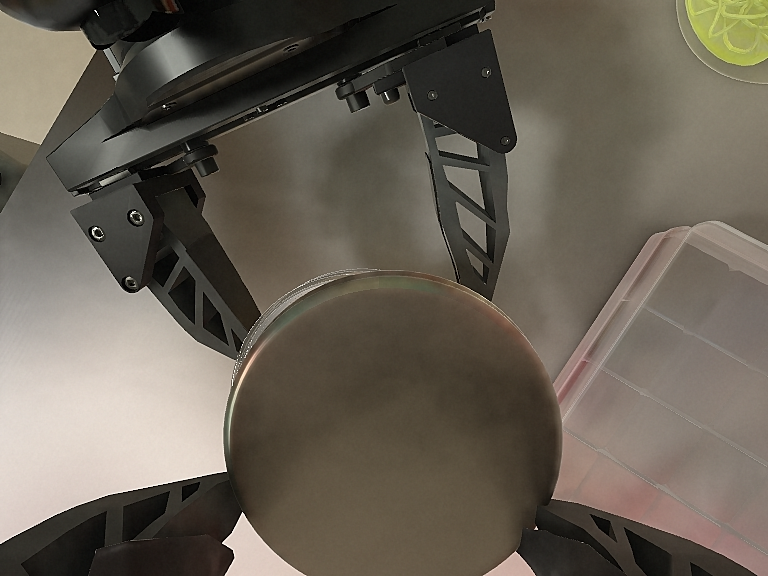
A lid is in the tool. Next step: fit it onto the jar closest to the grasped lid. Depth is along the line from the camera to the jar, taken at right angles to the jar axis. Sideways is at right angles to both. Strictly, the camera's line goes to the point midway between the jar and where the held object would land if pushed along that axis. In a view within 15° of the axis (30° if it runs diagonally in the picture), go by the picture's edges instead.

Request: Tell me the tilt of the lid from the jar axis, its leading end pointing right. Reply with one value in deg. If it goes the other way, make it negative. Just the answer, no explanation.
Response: -10
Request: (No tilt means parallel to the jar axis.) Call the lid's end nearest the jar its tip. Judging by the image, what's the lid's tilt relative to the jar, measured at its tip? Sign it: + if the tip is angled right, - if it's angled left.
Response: -10°
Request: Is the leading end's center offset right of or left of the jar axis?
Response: right
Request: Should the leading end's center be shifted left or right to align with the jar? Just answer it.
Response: left
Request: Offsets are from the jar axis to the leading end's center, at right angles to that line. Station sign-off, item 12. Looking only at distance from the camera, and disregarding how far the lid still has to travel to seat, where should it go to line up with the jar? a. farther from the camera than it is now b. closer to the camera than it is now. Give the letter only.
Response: a
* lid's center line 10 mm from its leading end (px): (391, 449)
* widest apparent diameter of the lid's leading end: 321 px
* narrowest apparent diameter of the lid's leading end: 303 px
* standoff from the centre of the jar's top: 12.6 mm
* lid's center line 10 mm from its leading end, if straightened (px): (385, 445)
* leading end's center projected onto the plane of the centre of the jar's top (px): (398, 413)
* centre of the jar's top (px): (354, 411)
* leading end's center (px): (391, 429)
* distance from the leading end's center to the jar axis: 13.0 mm
